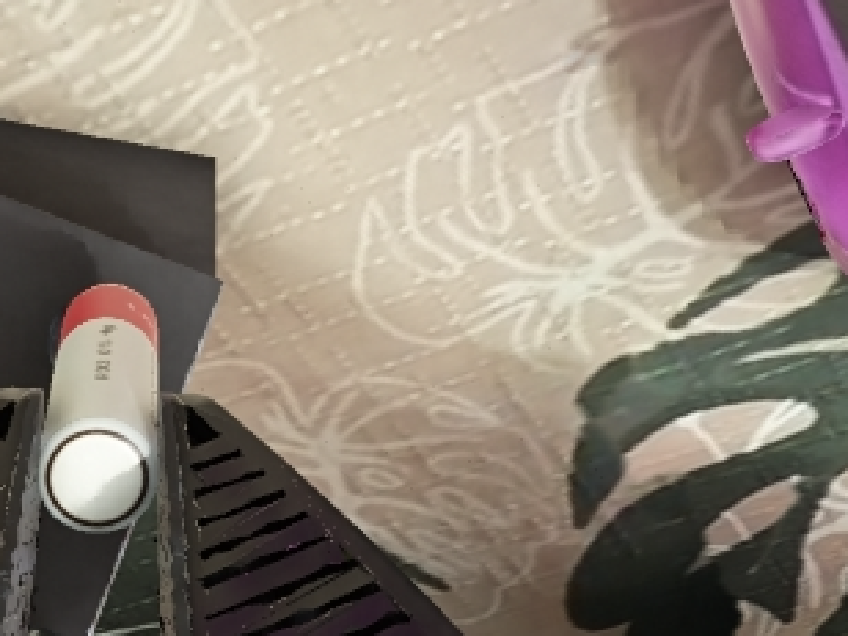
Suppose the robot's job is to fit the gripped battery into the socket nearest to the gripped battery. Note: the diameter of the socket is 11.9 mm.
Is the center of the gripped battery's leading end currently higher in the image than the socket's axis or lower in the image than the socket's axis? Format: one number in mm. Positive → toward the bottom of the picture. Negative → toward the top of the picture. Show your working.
Leading end at (110, 325), socket at (98, 342)
Gap along the axis ≈ 14.8 mm
Pushed straight in, it lands at (113, 340)
Its miss has a component of 2.5 px toward the top of the picture
Scale that way ≈ 8.52 px/mm
Offset = 2.5 / 8.52 = 0.3 mm
=> -0.3
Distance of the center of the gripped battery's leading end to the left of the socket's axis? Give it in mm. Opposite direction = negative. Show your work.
Leading end at (110, 325), socket at (98, 342)
Gap along the axis ≈ 14.8 mm
Pushed straight in, it lands at (113, 340)
Its miss has a component of 15.2 px to the right
Scale that way ≈ 8.52 px/mm
Offset = 15.2 / 8.52 = 1.8 mm
=> -1.8
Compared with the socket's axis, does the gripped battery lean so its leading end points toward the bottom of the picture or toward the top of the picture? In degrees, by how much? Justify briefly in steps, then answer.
Leading end at (110, 325)
30 mm back along its center line: (101, 420)
If it were straight, that would be at (101, 288)
The difference has a component of 128.8 px toward the bottom of the picture
At about 10.86 px/mm, that's 128.8 / 10.86 = 11.9 mm
Its rear end leans asin(11.9 / 30) = 23° that way, so its leading end points toward the top of the picture
=> up, 23°
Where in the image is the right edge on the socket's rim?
(149, 342)
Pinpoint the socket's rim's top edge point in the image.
(98, 291)
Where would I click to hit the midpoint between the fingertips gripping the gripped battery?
(101, 413)
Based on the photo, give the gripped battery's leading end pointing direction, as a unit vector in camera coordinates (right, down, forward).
[-0.01, -0.18, 0.98]
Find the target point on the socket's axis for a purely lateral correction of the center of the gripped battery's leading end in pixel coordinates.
(93, 328)
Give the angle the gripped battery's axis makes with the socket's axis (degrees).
23°
